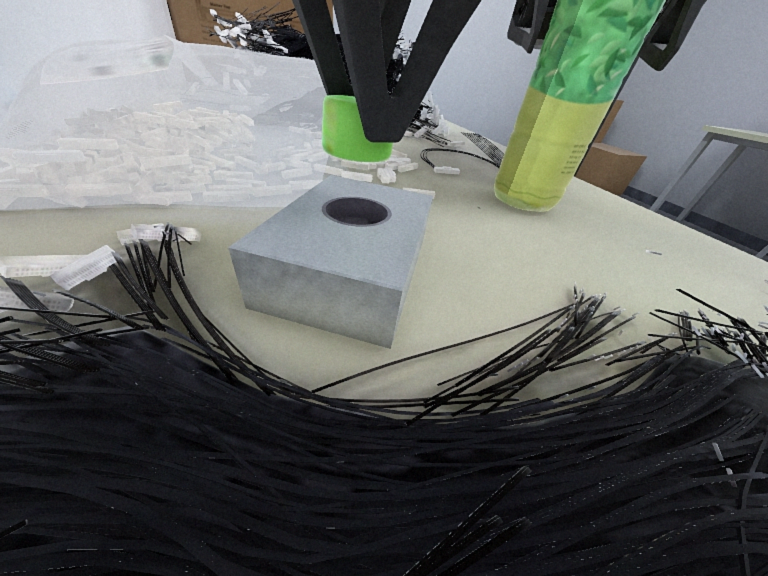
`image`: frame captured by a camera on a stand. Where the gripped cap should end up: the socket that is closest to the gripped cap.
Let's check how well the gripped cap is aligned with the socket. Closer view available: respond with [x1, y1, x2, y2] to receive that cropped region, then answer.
[270, 70, 430, 230]
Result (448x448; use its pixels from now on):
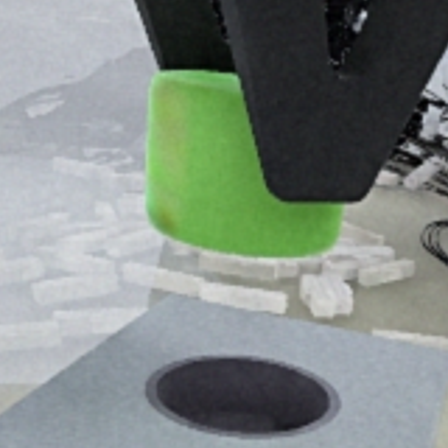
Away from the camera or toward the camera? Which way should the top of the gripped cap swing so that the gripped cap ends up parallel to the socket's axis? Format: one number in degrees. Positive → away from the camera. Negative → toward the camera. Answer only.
-0.7
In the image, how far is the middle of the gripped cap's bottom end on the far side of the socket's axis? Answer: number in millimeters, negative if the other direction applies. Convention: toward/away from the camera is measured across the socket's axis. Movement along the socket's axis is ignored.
-1.5
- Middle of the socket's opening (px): [244, 392]
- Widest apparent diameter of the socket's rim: 174 px
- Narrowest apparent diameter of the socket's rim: 73 px
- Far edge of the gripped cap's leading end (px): [245, 208]
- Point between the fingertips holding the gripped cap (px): [269, 176]
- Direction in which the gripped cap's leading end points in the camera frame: [-0.13, 0.77, 0.62]
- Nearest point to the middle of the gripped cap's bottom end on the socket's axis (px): [253, 228]
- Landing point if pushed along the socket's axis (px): [235, 395]
